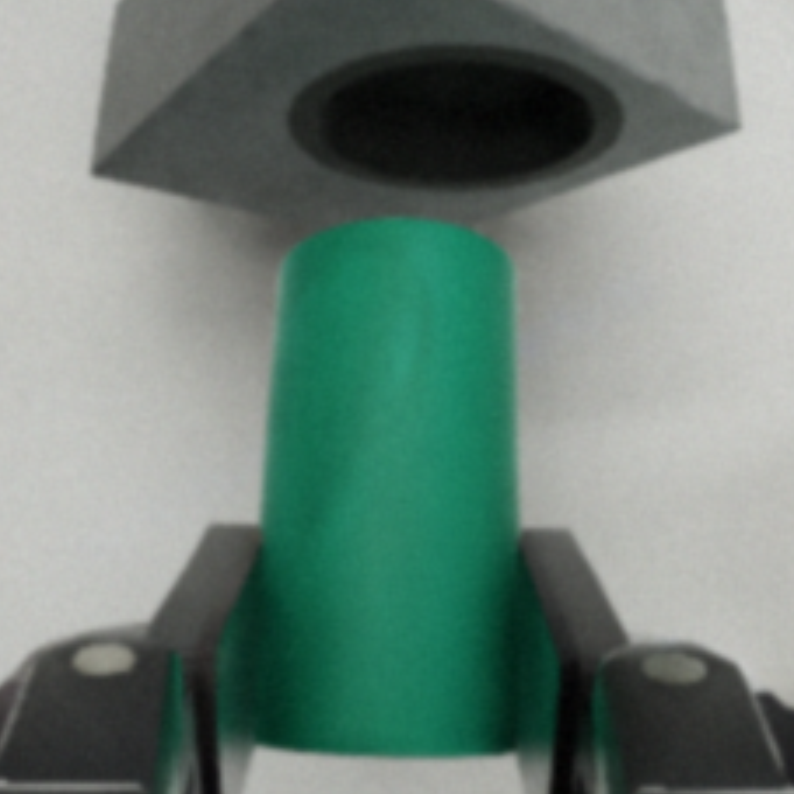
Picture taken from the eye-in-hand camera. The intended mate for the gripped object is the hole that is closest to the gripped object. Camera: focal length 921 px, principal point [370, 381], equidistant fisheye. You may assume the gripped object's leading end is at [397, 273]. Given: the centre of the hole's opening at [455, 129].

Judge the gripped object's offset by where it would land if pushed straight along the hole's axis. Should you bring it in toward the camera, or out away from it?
In toward the camera
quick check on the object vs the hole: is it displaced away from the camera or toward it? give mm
away from the camera, 5.5 mm
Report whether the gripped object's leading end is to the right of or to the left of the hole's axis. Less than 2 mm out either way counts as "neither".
Left
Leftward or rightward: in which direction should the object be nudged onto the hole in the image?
Rightward
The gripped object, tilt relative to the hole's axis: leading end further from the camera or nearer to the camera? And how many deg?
Further, 10 deg
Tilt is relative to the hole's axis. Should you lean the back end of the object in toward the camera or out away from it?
away
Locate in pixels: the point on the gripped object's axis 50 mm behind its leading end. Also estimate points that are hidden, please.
[387, 664]
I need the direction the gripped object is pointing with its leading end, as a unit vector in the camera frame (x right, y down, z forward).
[0.03, -0.94, 0.35]
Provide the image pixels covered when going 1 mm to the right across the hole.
7.6
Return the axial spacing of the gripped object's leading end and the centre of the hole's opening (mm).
18.5 mm
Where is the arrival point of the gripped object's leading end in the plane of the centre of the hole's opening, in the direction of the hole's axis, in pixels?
[400, 145]
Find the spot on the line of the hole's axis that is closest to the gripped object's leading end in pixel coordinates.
[454, 262]
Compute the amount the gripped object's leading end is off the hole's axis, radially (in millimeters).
9.1 mm
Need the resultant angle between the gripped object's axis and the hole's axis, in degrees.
10 deg
